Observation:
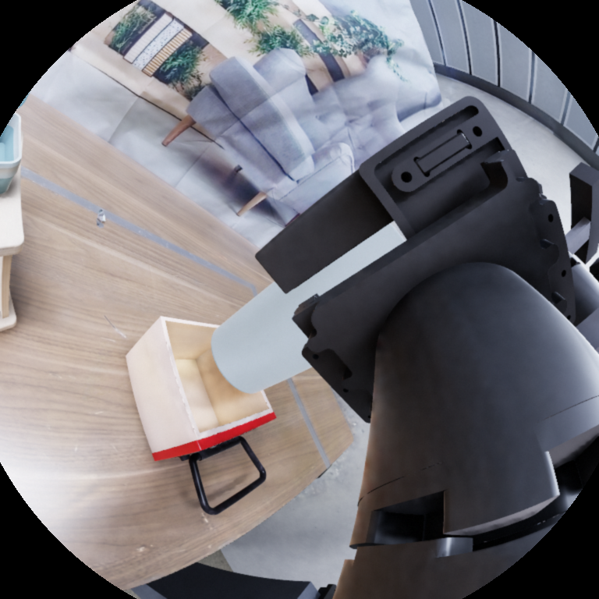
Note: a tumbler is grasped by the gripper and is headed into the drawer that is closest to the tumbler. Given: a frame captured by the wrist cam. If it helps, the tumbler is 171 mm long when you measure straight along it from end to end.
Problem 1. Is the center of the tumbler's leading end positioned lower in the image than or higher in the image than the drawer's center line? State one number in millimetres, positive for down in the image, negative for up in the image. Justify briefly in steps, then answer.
Leading end at [238, 359], drawer at [220, 371]
Gap along the axis ≈ 23.1 mm
Pushed straight in, it lands at [222, 369]
Its miss has a component of 0.4 px up in the image
Scale that way ≈ 1.0 px/mm
Offset = 0.4 / 1.0 = 0.4 mm
Answer: -0.4
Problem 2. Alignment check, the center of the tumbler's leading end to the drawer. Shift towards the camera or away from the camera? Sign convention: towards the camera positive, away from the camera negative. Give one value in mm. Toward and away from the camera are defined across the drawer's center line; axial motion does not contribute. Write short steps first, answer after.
Leading end at [238, 359], drawer at [220, 371]
Gap along the axis ≈ 23.1 mm
Pushed straight in, it lands at [222, 369]
Its miss has a component of 3.4 px away from the camera
Scale that way ≈ 0.63 px/mm
Offset = 3.4 / 0.63 = 5.4 mm
Answer: 5.4
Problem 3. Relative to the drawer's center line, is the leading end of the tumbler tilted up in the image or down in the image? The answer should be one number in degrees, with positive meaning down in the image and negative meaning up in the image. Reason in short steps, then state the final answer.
Leading end at [238, 359]
50 mm back along its center line: [279, 334]
If it were straight, that would be at [278, 334]
The difference has a component of 0.0 px up in the image
At about 1.15 px/mm, that's 0.0 / 1.15 = 0.0 mm
Its tail end leans asin(0.0 / 50) = 0° that way
Answer: 0
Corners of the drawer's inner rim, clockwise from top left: [164, 319], [235, 330], [268, 409], [199, 433]
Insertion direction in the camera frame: [-0.80, 0.54, 0.26]
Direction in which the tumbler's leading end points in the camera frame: [-0.81, 0.54, 0.21]
